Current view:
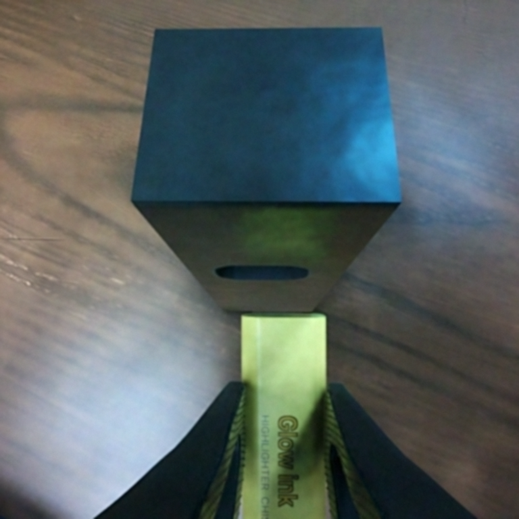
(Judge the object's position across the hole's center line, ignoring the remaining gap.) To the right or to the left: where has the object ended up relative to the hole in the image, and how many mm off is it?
To the right, 6.2 mm
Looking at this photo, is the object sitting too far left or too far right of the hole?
It's sitting too far right.
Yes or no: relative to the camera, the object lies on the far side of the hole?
Yes
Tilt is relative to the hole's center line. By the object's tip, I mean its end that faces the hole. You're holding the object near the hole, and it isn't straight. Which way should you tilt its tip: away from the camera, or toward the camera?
away
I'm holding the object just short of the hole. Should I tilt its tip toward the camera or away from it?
Away from the camera.
